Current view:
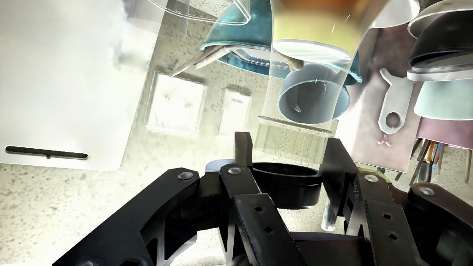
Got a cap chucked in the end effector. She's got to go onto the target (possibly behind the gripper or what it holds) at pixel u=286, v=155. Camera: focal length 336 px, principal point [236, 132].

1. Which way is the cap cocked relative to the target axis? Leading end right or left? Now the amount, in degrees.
Left, 7°
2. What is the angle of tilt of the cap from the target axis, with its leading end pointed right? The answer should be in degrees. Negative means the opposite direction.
-7
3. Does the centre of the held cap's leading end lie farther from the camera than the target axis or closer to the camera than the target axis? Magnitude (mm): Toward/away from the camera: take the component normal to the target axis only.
Unclear from this view: somewhere between 9.0 mm closer and 16.0 mm farther. A closer look or another angle would help.
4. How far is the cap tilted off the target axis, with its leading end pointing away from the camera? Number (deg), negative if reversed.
-2
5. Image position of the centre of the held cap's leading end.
[283, 168]
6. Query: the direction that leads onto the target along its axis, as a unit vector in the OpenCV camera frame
[0.22, -0.97, -0.05]
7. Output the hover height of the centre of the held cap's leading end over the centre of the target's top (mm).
6.9 mm
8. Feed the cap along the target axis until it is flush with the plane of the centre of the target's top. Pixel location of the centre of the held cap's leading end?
[286, 155]
